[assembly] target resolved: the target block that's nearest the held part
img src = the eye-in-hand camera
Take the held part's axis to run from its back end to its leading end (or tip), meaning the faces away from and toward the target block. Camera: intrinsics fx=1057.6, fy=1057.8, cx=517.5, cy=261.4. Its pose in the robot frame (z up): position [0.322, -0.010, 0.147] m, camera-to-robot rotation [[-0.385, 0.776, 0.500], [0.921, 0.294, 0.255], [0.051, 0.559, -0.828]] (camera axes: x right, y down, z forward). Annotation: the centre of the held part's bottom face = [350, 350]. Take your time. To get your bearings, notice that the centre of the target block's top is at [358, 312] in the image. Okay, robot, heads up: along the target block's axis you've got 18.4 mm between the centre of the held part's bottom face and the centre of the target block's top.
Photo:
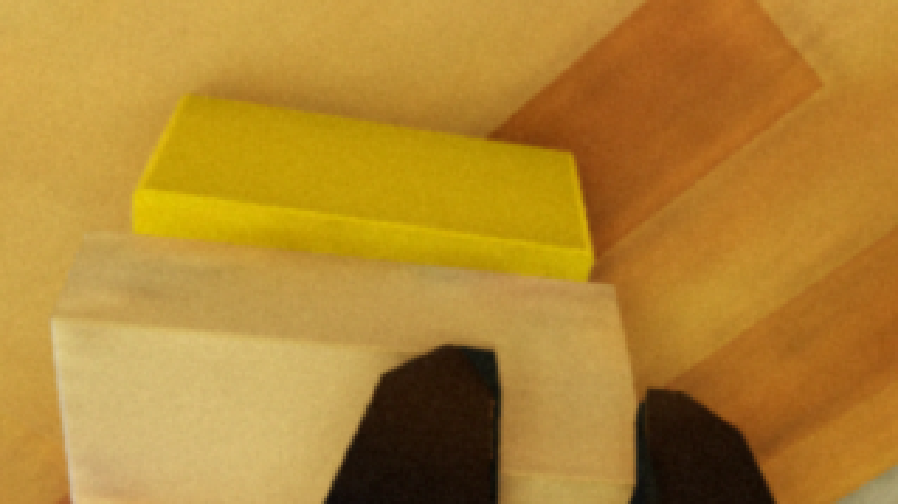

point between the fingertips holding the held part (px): [550, 438]
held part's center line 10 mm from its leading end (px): [344, 413]
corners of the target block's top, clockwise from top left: [129, 188], [598, 255], [551, 417], [129, 367]
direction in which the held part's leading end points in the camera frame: [-0.05, -0.63, 0.78]
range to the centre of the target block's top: 14.6 cm
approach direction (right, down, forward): [-0.05, -0.56, 0.83]
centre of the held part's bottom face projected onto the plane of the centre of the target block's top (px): [362, 262]
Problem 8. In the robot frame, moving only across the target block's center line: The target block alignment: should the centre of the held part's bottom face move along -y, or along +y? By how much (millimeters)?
2.1 mm +y
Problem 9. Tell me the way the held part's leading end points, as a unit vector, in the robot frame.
[-0.08, -0.04, -1.00]
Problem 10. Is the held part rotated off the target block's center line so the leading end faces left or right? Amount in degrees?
1° left
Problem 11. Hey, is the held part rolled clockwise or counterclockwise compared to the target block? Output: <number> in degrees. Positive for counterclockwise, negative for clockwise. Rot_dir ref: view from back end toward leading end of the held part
1
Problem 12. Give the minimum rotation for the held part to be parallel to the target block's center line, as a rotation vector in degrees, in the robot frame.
[2, -4, 0]
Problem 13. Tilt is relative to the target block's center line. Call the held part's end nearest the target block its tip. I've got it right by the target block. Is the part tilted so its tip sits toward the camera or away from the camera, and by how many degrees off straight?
Tip toward the camera, 5°
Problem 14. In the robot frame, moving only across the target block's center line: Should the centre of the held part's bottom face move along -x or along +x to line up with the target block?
+x
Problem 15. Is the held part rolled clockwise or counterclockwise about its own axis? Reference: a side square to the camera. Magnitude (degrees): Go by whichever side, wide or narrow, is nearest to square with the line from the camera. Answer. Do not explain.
1° clockwise
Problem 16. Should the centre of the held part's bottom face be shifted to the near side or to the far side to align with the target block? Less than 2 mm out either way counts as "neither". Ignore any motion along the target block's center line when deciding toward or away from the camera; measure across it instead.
far side
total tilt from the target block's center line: 5°
